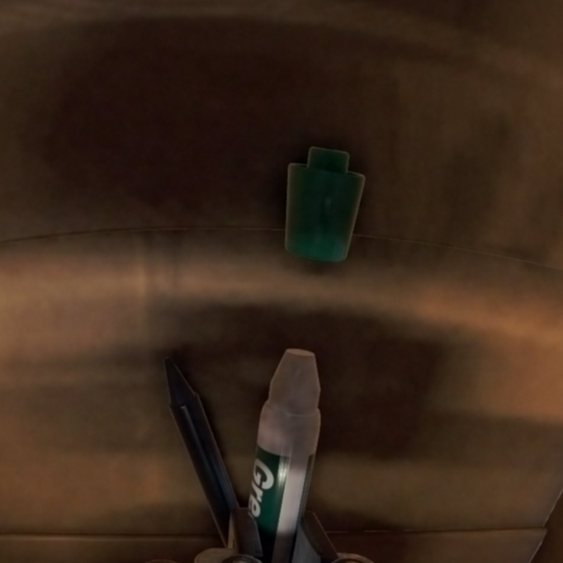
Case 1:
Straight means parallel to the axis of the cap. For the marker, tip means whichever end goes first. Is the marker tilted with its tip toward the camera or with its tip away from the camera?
It's tilted 13° with its tip away from the camera.
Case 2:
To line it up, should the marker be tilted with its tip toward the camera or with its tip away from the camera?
Tilt it 13° with its tip toward the camera.
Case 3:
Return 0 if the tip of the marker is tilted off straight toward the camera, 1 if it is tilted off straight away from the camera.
1
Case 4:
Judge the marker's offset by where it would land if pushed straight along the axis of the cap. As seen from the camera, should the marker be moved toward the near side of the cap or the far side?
far
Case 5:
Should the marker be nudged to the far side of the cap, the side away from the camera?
Yes
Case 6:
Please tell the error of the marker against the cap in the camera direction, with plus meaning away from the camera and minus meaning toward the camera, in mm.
-3 mm
